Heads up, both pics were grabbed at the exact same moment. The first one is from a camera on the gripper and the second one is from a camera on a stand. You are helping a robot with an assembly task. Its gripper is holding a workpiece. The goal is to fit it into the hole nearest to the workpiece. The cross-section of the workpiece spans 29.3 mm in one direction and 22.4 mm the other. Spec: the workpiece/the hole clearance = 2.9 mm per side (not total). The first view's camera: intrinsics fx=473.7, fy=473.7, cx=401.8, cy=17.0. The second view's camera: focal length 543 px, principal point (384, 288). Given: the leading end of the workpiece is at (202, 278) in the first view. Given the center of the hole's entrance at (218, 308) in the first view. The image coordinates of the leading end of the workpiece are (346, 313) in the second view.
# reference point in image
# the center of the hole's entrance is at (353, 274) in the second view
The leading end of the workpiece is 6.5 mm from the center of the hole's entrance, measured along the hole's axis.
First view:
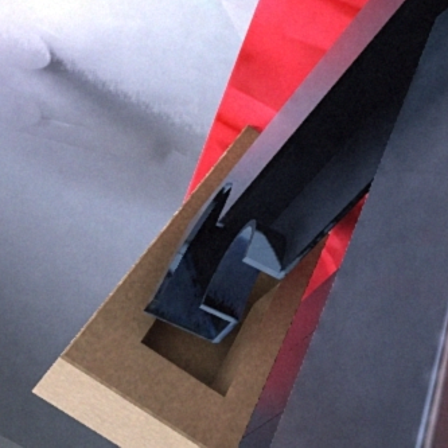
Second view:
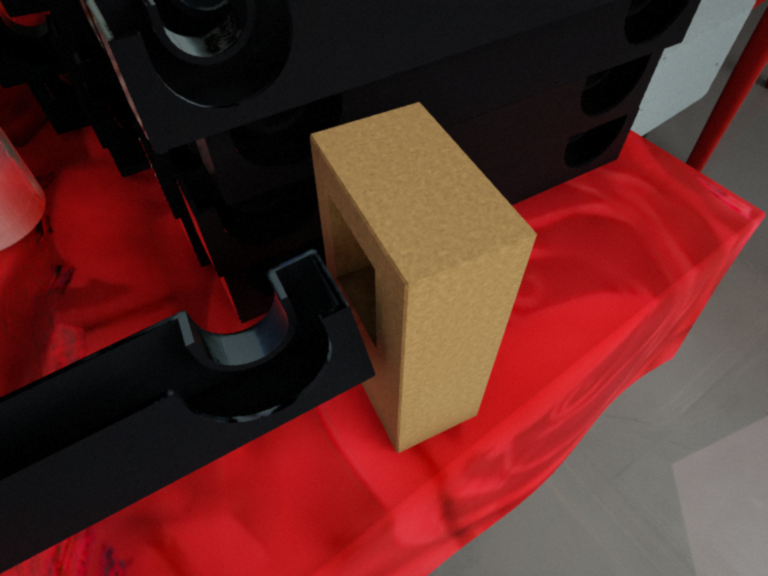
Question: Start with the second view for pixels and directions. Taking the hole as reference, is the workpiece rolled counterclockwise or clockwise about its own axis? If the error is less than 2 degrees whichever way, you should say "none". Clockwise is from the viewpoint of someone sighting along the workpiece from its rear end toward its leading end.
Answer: counterclockwise
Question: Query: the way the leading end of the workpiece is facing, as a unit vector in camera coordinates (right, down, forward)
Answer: [0.88, -0.44, 0.16]
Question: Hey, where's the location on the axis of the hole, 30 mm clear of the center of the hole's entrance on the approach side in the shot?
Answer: (244, 315)
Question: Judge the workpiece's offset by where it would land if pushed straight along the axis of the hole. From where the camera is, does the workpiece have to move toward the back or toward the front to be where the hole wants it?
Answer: back
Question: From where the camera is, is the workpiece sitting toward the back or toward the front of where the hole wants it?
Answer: front
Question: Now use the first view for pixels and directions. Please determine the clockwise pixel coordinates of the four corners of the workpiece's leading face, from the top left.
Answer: (189, 222), (249, 252), (216, 344), (142, 311)
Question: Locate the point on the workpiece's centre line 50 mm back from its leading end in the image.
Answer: (289, 180)
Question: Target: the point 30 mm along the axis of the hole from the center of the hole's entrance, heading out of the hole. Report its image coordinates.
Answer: (263, 269)
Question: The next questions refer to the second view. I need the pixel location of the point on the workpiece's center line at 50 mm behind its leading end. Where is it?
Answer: (160, 406)
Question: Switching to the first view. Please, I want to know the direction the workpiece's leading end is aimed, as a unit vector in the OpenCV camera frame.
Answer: [-0.61, 0.71, 0.35]
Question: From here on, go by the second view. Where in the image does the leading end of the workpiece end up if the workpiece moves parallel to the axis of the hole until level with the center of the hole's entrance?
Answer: (369, 303)
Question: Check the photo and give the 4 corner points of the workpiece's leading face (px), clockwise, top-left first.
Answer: (314, 247), (349, 305), (376, 375), (343, 318)
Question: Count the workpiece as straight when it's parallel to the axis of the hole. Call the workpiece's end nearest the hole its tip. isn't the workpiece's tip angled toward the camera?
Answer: yes
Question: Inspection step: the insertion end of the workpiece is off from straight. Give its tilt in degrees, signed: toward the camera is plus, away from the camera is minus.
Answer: 6°
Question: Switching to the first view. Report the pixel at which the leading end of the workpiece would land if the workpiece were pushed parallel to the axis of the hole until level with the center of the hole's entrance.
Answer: (193, 287)
